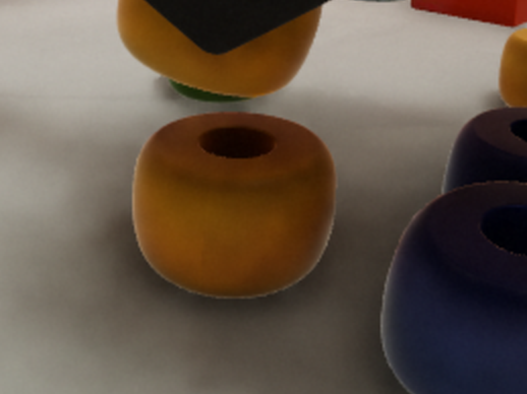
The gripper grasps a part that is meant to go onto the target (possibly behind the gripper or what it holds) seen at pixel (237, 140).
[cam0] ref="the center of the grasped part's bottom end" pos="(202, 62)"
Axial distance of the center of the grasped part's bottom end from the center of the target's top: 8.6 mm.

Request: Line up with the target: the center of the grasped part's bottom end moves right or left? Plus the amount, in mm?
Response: right, 5.3 mm
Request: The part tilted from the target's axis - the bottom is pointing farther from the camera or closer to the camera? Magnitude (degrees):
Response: farther, 2°
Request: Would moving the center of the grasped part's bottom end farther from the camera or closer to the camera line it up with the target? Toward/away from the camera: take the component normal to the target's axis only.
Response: closer
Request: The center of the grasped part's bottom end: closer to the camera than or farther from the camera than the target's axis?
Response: farther
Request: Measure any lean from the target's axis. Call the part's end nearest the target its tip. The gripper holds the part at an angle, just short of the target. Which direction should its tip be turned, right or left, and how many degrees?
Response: Right, 15 degrees
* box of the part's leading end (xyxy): [116, 29, 285, 102]
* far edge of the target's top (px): (235, 108)
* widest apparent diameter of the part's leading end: 176 px
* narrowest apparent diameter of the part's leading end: 55 px
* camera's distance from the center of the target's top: 8.2 cm
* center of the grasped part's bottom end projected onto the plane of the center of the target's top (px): (201, 116)
